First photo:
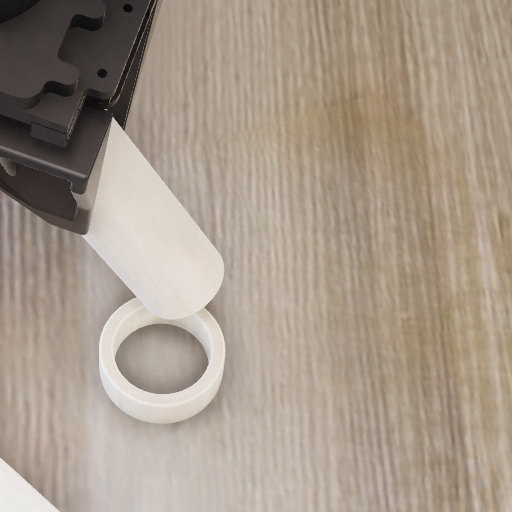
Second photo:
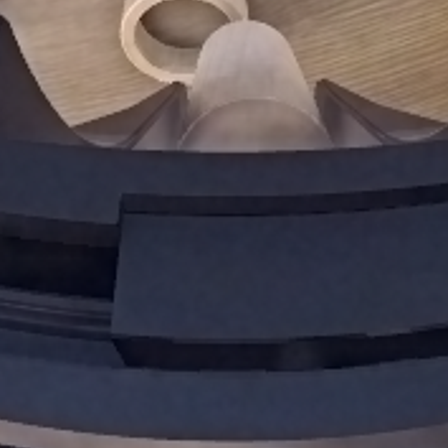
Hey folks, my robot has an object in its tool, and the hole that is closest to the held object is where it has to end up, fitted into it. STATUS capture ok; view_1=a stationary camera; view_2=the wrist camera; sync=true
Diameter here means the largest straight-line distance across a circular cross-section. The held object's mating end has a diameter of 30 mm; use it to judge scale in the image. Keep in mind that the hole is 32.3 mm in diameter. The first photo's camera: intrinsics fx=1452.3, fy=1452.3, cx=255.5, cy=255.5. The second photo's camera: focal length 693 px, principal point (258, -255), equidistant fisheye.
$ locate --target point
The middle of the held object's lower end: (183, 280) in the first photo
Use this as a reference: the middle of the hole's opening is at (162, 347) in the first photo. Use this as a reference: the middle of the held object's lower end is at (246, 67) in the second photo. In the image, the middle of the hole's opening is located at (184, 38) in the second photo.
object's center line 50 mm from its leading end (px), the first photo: (112, 195)
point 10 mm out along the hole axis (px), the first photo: (162, 334)
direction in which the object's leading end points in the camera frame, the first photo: [0.40, 0.53, 0.75]
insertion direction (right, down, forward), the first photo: [-0.08, 0.49, 0.87]
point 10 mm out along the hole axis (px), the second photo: (184, 58)
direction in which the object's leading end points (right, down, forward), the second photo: [-0.03, 0.24, 0.97]
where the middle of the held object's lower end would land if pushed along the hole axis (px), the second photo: (244, 39)
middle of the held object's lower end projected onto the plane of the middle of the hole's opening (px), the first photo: (181, 299)
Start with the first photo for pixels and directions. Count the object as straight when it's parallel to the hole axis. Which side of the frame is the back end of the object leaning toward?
Left
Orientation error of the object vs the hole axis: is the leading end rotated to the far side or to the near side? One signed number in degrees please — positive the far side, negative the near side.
-5
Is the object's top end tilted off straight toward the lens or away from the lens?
Away from the lens, 5 degrees.
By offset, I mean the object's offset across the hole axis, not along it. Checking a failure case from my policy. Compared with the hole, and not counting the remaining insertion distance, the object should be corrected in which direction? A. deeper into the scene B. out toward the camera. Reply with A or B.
B
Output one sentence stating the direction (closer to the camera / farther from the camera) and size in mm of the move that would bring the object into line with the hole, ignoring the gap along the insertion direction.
Move it 18.5 mm closer to the camera.
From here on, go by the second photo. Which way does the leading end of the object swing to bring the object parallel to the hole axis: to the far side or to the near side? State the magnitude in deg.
near side, 28 degrees
